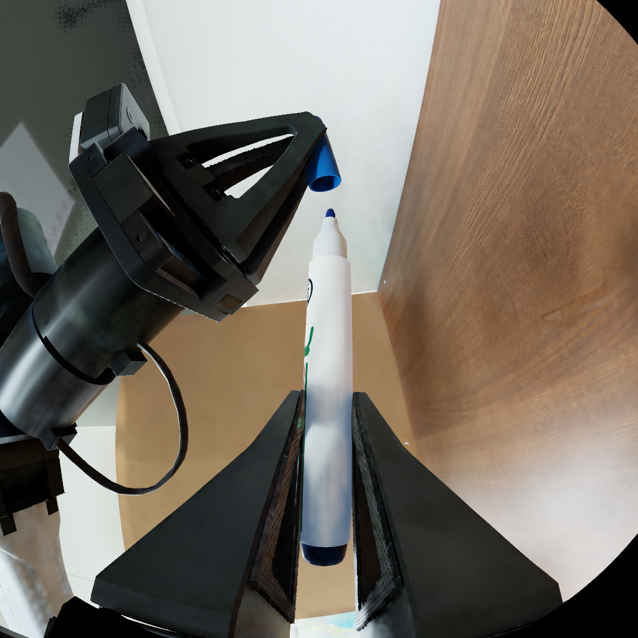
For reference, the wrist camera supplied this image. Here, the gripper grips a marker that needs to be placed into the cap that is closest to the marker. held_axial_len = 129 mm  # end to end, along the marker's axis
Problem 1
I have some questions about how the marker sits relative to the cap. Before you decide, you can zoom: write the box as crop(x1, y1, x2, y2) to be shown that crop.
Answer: crop(240, 130, 400, 290)
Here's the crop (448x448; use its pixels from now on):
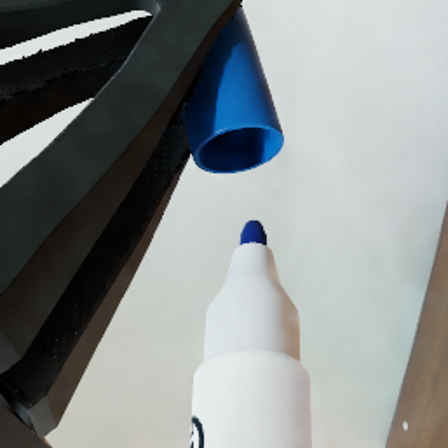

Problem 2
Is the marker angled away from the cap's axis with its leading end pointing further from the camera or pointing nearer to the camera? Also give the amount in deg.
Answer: 17 degrees further

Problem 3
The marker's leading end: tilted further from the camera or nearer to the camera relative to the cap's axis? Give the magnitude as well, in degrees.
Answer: 17 degrees further

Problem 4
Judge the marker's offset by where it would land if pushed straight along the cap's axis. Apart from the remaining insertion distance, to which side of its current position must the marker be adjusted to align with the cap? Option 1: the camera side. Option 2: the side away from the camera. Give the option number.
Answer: 2

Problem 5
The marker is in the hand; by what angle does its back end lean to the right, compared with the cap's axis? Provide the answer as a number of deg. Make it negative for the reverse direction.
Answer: -11
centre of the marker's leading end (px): [253, 222]
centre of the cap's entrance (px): [239, 150]
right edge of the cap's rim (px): [279, 140]
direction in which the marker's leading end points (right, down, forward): [0.03, -0.93, 0.37]

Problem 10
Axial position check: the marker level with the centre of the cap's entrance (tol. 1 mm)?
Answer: no
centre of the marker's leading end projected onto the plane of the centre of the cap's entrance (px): [228, 125]
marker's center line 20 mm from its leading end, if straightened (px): [284, 345]
